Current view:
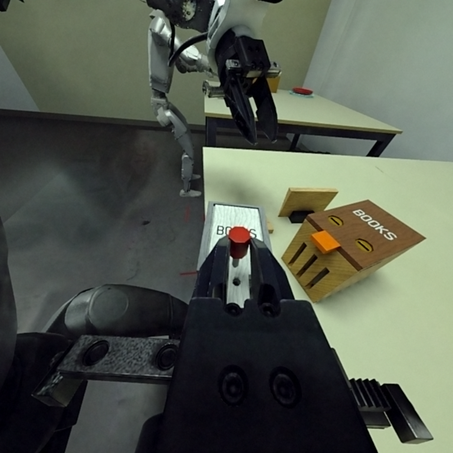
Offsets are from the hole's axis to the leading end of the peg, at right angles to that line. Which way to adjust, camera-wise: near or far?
Near.
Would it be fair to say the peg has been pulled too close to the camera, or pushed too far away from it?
pushed
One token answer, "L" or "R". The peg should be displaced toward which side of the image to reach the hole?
R
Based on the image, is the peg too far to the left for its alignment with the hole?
Yes
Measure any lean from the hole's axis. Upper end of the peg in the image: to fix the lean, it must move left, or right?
right
